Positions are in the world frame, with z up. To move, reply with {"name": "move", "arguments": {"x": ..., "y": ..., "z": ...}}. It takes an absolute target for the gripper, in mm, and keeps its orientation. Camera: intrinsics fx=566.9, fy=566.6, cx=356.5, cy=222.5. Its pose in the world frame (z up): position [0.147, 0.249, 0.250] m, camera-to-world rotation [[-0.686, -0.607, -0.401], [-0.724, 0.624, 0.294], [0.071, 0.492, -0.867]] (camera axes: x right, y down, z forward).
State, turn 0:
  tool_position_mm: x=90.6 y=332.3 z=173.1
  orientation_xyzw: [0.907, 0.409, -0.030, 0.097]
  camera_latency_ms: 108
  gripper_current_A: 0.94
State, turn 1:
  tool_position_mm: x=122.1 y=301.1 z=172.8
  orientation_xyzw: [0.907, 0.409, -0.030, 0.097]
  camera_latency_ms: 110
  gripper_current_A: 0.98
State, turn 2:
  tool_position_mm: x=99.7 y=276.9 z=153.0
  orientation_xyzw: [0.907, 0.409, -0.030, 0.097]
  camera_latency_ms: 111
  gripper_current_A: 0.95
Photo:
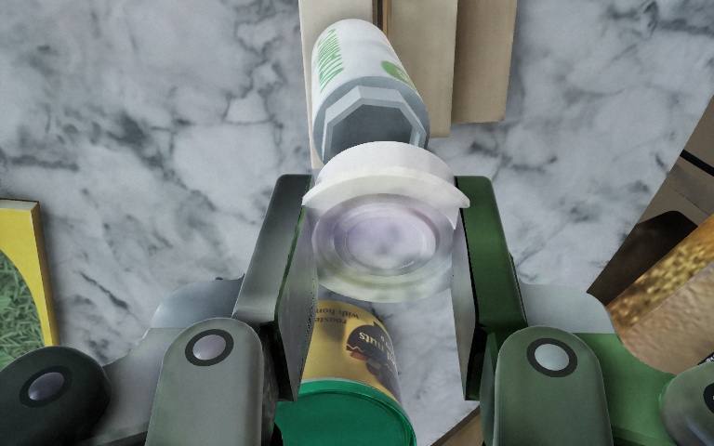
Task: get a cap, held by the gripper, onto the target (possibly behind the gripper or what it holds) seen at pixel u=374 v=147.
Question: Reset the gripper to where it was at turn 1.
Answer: {"name": "move", "arguments": {"x": 122.1, "y": 301.1, "z": 172.8}}
